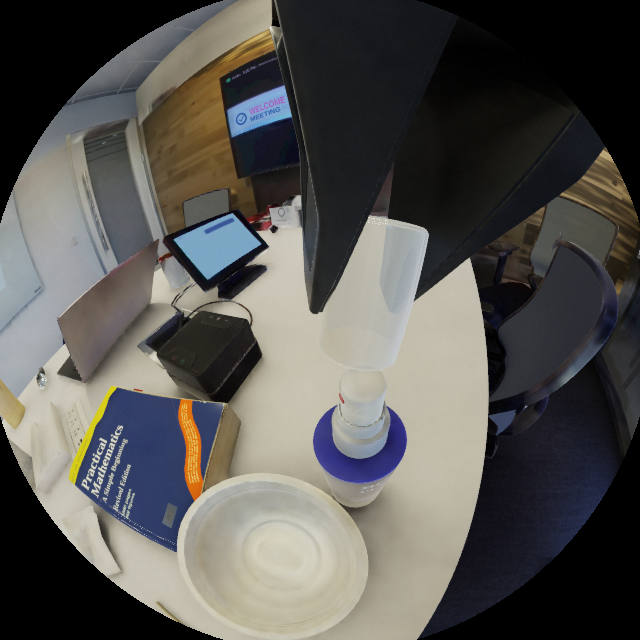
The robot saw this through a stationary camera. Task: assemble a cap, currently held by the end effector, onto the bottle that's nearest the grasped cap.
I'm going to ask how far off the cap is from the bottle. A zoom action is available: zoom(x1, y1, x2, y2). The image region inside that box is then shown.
zoom(170, 180, 520, 530)
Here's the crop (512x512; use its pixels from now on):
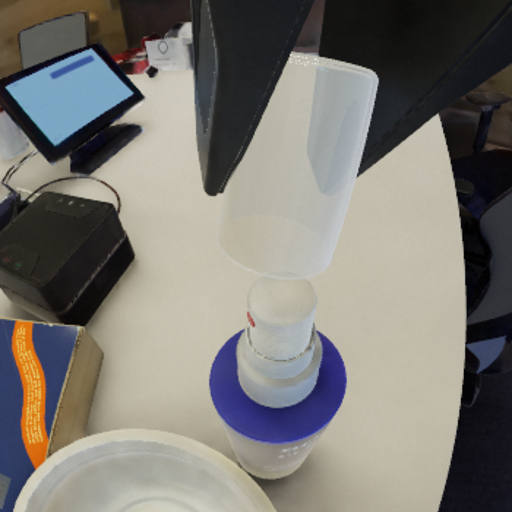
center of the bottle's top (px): [282, 296]
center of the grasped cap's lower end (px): [275, 243]
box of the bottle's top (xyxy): [246, 270, 317, 326]
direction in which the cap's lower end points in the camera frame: [-0.12, 0.89, 0.43]
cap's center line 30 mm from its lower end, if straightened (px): [270, 86]
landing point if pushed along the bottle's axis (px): [274, 311]

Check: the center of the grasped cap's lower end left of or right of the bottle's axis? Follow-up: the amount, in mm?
left, 1.8 mm

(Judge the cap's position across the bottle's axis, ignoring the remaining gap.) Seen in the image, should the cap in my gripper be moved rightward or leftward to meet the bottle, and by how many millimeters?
Rightward, 1.8 mm

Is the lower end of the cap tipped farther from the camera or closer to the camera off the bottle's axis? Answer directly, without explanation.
closer

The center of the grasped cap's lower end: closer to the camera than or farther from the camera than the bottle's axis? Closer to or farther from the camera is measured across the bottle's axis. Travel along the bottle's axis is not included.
closer

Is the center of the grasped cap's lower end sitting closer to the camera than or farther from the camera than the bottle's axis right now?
closer

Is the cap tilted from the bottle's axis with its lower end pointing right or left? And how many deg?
left, 11°

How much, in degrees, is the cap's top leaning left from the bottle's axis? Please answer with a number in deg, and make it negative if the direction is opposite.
-11
